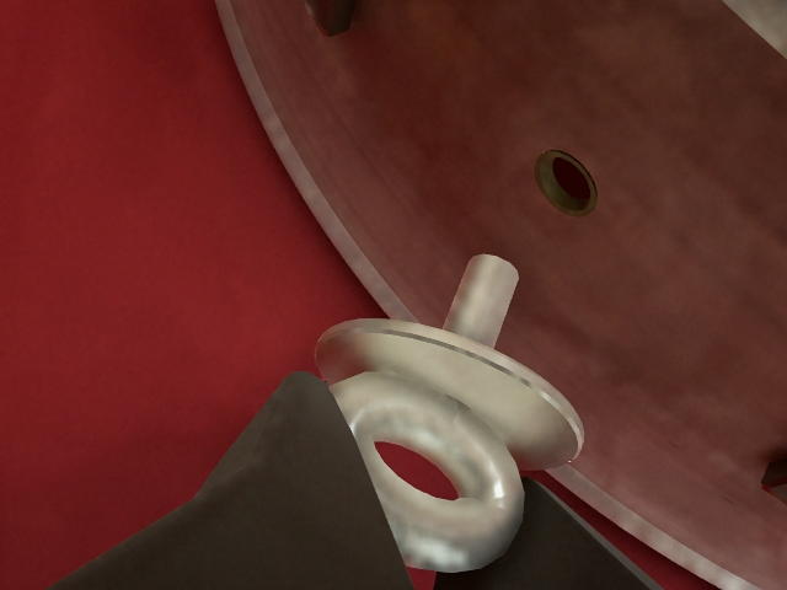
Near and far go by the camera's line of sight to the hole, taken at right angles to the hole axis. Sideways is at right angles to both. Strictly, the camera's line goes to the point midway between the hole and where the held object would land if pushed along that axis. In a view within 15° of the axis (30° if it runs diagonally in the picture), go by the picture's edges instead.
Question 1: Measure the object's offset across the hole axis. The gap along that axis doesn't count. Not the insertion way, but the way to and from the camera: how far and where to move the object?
6.4 mm closer to the camera
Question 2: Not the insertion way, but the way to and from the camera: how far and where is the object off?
6.4 mm too far from the camera
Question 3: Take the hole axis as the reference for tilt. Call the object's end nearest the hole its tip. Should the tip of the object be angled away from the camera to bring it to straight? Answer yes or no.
no
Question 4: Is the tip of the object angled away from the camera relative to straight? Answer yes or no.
yes
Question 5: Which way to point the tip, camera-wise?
Toward the camera.
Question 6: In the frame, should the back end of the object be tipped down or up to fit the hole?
up
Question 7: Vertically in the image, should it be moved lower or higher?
Higher
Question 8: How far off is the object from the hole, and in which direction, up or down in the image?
2.0 mm down
